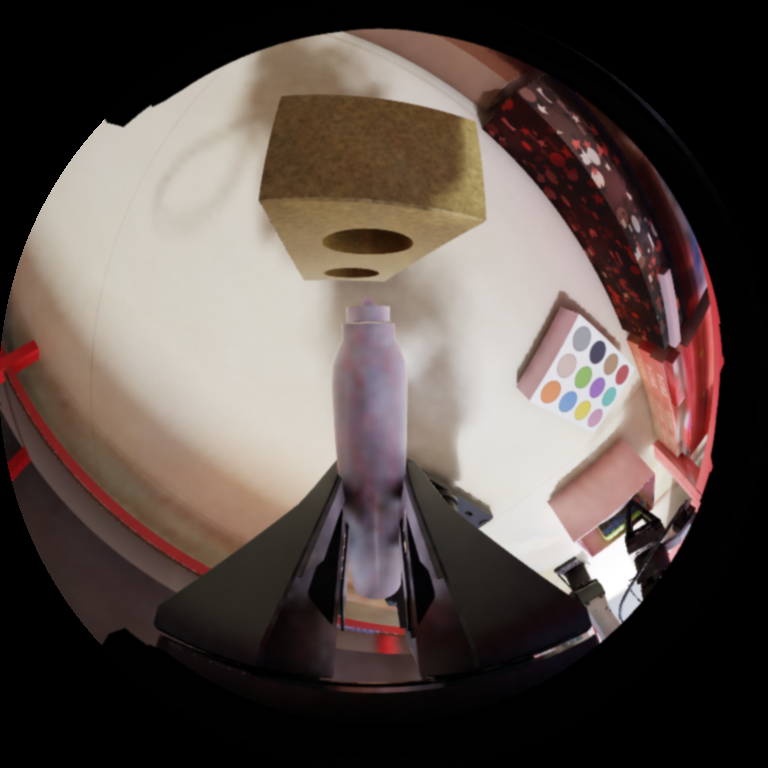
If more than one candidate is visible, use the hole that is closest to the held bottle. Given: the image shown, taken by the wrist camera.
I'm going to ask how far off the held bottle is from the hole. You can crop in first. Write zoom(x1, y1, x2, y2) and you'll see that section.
zoom(220, 180, 590, 550)
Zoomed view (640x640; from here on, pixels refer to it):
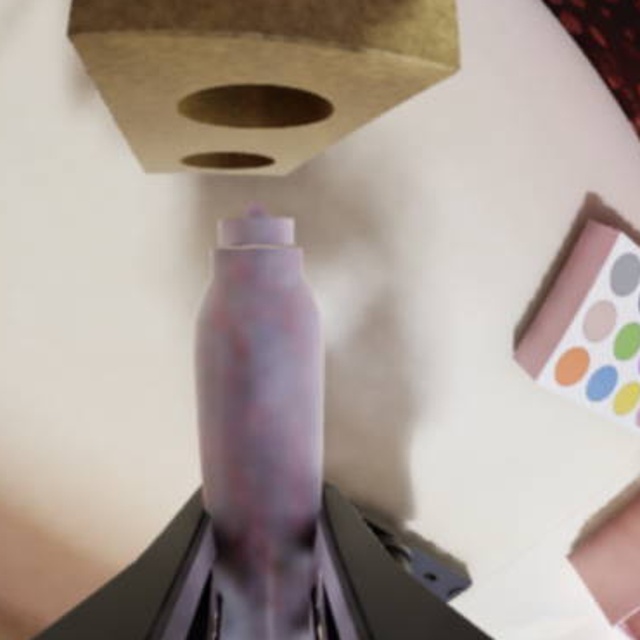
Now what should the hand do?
Shift the held bottle 1.7 mm away from the camera. Then slide it straight in.
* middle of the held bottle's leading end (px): x=256, y=201
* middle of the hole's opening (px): x=255, y=109
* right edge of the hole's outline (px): x=333, y=113
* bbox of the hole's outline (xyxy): [176, 84, 334, 128]
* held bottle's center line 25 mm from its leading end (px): x=258, y=346
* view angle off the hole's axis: 73.2°
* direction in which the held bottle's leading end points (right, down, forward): [-0.01, -0.98, -0.22]
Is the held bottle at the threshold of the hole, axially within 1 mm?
no
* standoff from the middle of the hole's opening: 16.8 mm
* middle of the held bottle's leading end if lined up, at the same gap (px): x=253, y=202
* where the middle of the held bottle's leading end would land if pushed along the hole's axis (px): x=258, y=107
